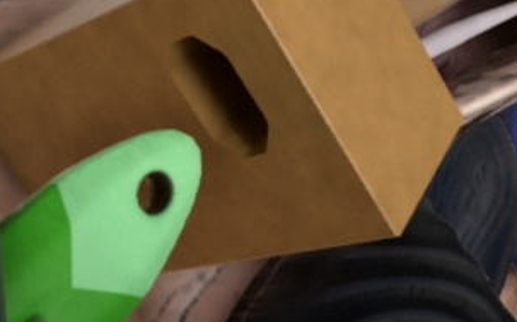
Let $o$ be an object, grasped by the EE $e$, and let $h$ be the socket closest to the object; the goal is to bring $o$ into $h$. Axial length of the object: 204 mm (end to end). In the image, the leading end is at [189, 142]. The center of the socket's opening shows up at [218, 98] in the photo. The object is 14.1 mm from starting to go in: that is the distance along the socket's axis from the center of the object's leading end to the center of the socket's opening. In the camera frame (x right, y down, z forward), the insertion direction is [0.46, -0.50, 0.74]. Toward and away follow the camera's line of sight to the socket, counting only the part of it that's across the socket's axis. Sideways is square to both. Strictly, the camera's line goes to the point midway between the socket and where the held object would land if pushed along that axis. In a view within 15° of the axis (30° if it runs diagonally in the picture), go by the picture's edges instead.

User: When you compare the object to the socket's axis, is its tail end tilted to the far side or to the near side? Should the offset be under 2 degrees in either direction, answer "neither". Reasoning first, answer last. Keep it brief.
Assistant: If it were straight, the object would be seen about 51° from end-on
It's seen about 57° from end-on
Its tail end leans 57 - 51 = 6° to the far side, so its leading end points to the near side
So: far side
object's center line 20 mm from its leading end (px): [124, 210]
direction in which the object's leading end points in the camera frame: [0.52, -0.55, 0.65]
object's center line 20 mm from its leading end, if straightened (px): [130, 206]
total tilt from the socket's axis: 7 degrees
